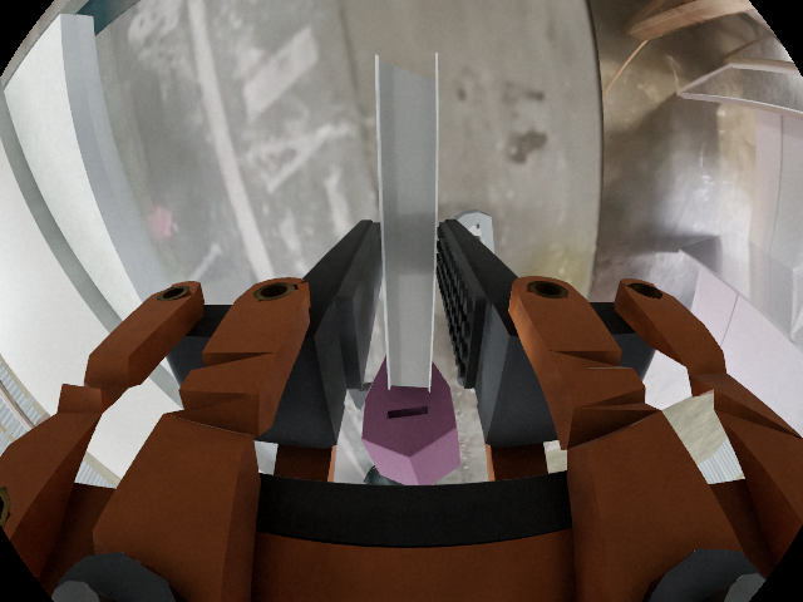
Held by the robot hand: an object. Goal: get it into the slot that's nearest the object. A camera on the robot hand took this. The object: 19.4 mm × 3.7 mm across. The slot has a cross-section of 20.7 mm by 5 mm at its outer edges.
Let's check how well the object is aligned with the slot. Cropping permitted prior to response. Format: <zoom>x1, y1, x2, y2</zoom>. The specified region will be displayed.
<zoom>250, 230, 500, 480</zoom>
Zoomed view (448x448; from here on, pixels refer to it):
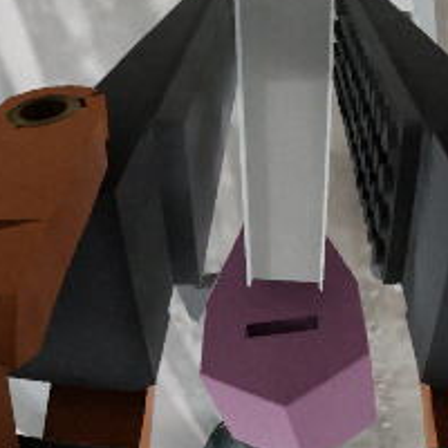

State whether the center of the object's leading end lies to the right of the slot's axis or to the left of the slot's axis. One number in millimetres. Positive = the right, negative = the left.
4.1

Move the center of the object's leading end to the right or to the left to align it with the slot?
Left

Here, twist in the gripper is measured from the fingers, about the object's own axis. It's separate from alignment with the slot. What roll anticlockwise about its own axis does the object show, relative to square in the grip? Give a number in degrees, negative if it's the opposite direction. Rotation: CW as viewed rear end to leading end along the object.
-5

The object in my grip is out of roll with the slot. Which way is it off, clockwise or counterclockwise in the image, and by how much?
Clockwise, by 7°.

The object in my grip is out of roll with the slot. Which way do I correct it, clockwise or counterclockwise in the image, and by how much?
Counterclockwise, by 7°.

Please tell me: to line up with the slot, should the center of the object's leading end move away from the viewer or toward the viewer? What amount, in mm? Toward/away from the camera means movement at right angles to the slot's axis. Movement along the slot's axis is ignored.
1.0 mm toward

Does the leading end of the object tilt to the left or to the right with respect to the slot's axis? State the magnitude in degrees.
10° left

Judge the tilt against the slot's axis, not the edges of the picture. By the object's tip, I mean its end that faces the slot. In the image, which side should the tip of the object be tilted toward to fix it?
Right
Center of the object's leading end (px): (285, 283)
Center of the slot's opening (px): (281, 326)
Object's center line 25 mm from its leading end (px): (285, 208)
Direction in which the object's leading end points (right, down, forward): [0.02, 0.87, 0.49]
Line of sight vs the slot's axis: 39°
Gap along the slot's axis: 16.1 mm
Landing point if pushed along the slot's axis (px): (295, 320)
